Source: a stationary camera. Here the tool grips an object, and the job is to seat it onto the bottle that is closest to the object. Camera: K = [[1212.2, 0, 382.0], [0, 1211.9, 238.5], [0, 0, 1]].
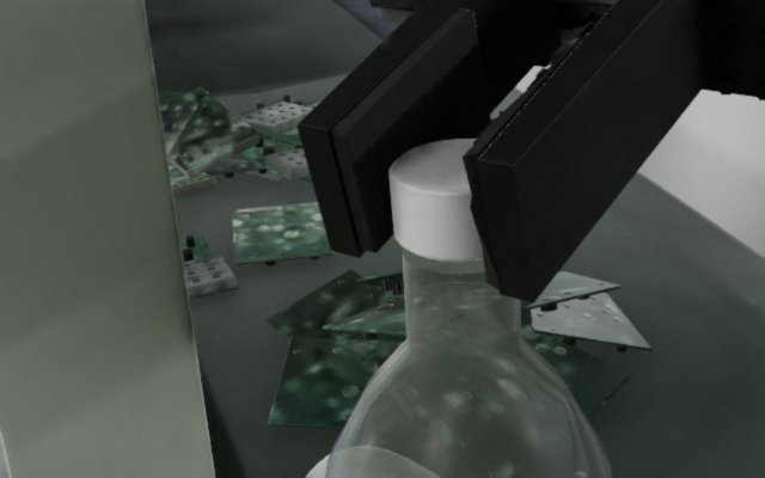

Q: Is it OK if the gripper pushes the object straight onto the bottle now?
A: Yes. It's lined up and straight, so push it straight on.
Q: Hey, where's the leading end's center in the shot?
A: [461, 232]
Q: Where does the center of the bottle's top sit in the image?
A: [461, 247]
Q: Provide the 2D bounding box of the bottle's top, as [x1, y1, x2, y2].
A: [401, 223, 520, 274]
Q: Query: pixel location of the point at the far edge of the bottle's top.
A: [460, 223]
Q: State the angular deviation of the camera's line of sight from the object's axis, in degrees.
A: 64°
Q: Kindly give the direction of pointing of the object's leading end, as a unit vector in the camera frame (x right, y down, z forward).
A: [0.08, 0.89, 0.44]
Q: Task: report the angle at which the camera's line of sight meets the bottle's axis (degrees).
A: 65°
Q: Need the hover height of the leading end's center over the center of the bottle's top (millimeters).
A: 3.1 mm
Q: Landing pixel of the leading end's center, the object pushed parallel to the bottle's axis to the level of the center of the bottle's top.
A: [461, 247]
